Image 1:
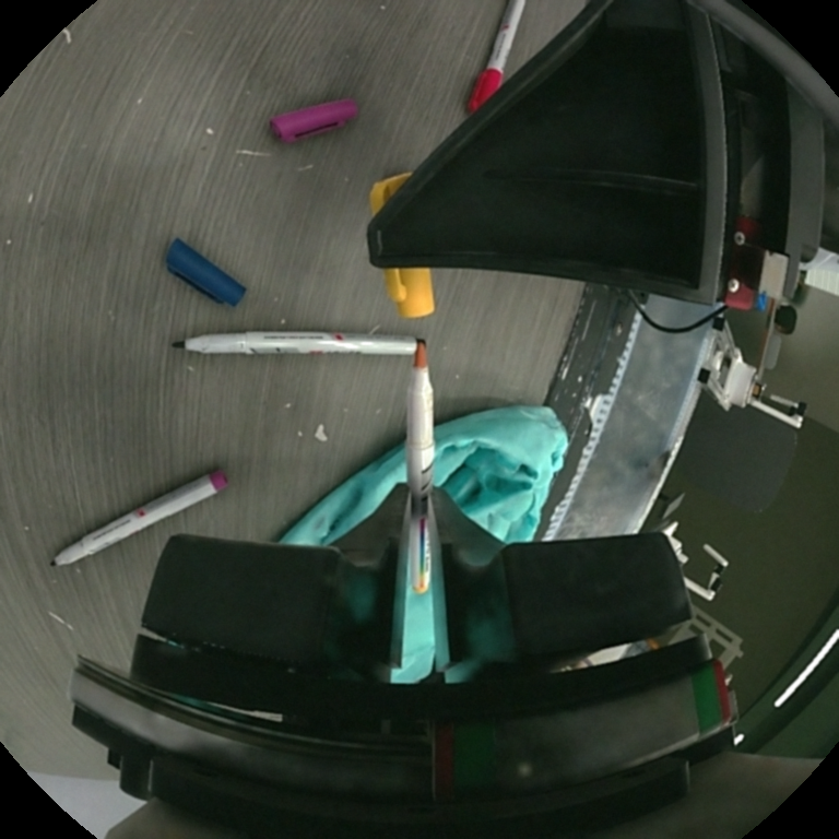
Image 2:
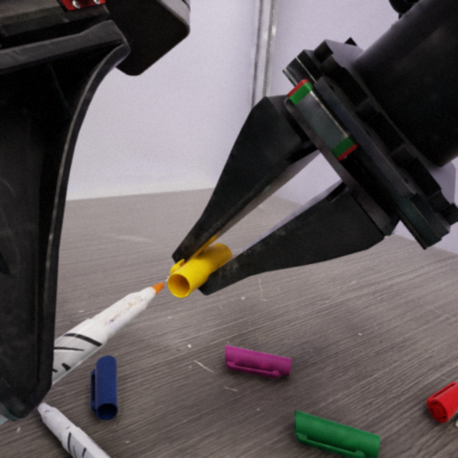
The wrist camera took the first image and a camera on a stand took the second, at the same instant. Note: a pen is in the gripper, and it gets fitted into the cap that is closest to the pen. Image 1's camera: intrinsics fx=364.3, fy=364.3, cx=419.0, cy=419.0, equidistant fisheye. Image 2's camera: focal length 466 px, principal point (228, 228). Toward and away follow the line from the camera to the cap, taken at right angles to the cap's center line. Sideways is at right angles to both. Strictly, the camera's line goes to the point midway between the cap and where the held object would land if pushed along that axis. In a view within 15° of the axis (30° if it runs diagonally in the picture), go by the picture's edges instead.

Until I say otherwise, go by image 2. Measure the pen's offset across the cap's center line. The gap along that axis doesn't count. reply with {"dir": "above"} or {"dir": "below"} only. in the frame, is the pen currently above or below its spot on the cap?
{"dir": "above"}
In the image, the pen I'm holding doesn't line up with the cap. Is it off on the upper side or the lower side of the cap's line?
upper
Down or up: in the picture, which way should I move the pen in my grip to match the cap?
down
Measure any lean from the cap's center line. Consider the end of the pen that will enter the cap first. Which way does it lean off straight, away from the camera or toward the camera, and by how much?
Toward the camera, 8°
